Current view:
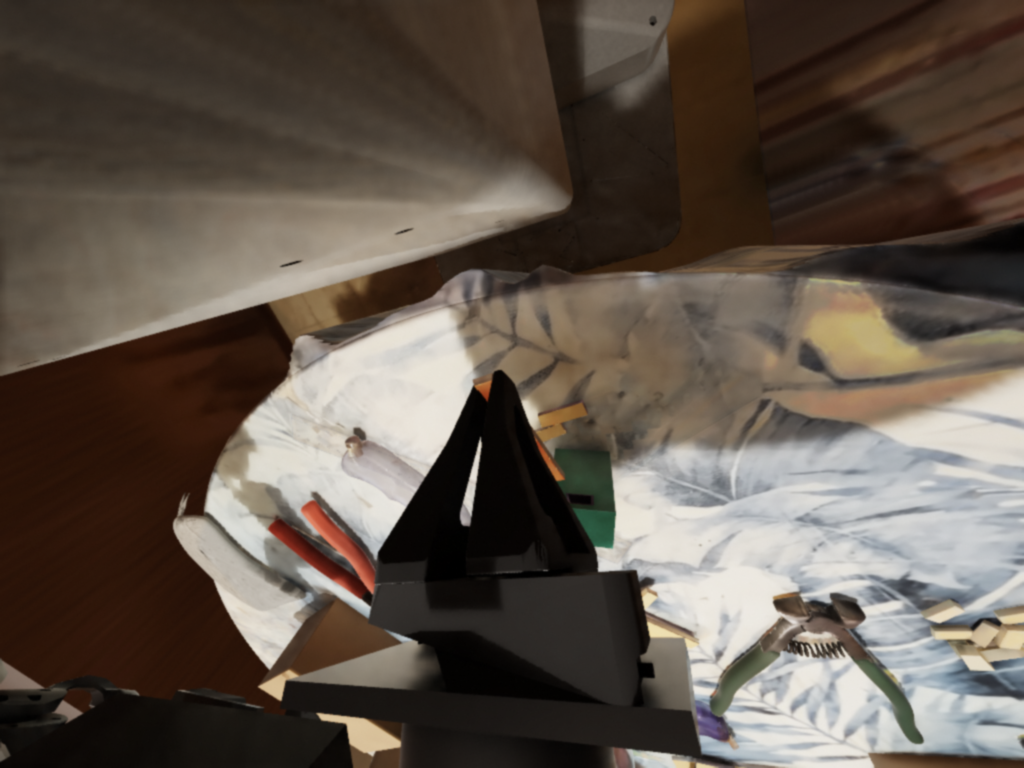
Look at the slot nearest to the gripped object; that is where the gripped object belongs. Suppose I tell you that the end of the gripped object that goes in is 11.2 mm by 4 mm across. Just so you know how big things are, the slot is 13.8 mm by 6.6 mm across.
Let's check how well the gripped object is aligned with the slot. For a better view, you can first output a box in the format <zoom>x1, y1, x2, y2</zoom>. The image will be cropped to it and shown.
<zoom>510, 430, 640, 560</zoom>
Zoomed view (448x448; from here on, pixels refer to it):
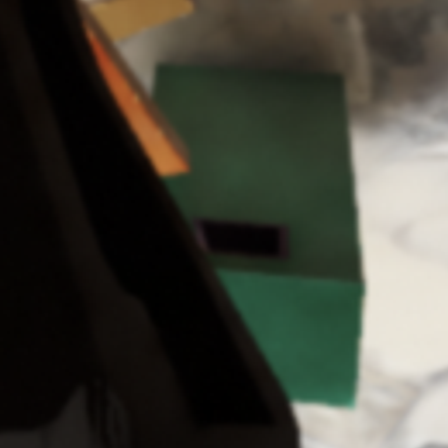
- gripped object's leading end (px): (158, 165)
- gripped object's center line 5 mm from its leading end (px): (148, 153)
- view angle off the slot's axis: 45 degrees
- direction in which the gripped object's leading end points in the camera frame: [0.41, 0.61, 0.68]
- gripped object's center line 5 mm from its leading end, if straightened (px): (157, 143)
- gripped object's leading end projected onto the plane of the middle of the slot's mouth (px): (159, 226)

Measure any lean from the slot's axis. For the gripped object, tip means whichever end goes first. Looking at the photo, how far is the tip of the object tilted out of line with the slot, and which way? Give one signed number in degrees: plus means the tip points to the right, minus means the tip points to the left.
17°

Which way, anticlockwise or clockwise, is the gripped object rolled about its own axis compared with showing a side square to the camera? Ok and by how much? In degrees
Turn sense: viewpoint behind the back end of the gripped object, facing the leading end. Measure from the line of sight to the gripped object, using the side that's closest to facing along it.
33 degrees clockwise

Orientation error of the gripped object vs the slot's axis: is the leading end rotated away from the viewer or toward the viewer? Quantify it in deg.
24 degrees away
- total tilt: 29 degrees
